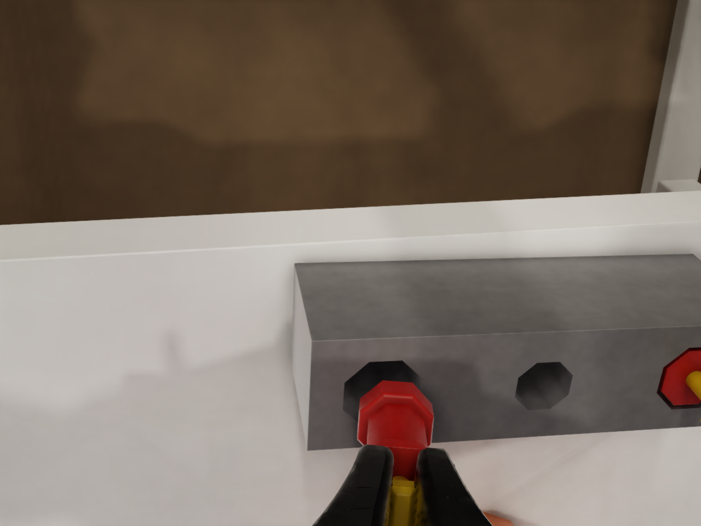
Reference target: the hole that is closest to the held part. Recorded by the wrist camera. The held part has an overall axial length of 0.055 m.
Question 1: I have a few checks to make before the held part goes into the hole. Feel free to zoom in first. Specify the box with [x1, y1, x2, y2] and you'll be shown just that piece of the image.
[250, 226, 550, 526]
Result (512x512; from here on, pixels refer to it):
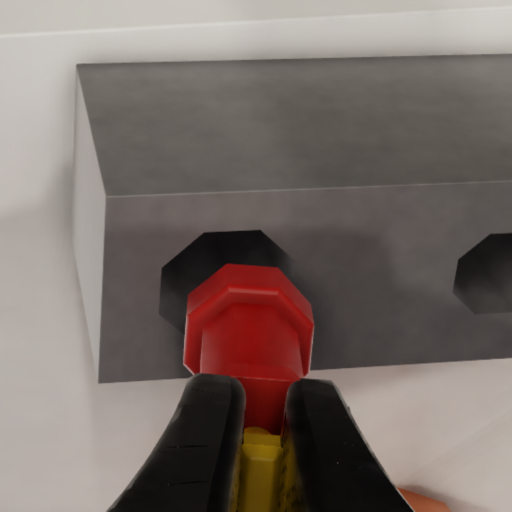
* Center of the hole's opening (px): (227, 287)
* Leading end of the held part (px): (247, 320)
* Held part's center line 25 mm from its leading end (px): (251, 392)
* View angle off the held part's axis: 23 degrees
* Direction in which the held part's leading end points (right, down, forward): [0.03, -0.22, 0.97]
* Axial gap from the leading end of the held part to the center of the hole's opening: 6.0 mm
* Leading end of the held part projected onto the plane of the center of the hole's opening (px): (239, 297)
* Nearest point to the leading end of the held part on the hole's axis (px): (234, 310)

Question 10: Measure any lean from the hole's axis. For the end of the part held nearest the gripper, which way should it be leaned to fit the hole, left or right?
right

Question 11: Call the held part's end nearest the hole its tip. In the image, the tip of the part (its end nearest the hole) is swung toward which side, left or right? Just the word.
right

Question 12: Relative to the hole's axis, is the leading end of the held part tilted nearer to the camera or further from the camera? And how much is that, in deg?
17 degrees further

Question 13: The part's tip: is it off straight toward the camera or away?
Away, by 17°.

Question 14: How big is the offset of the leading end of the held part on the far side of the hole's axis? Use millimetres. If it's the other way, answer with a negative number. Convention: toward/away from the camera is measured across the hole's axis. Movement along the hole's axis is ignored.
2.6

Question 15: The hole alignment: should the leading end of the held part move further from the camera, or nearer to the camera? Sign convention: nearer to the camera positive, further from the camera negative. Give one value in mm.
2.6
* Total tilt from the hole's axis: 18 degrees
